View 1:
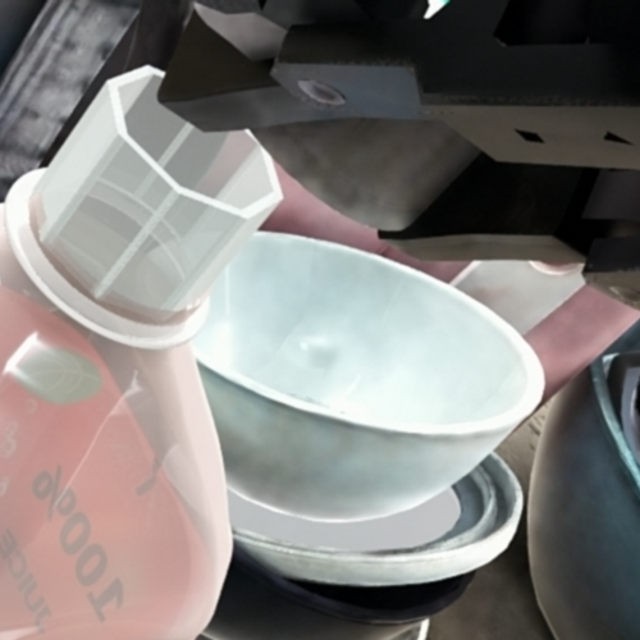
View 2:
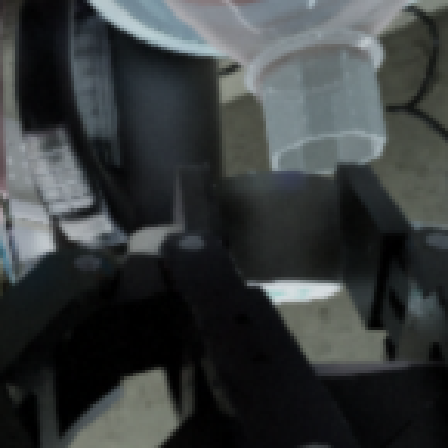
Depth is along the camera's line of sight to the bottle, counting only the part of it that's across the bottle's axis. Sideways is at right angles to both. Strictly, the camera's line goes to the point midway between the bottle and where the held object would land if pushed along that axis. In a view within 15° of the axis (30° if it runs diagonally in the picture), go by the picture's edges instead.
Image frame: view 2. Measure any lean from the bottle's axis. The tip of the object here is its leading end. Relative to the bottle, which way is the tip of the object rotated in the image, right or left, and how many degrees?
Right, 4 degrees
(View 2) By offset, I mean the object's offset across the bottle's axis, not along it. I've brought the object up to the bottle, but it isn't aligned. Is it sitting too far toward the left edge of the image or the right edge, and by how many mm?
The left edge, 14.6 mm
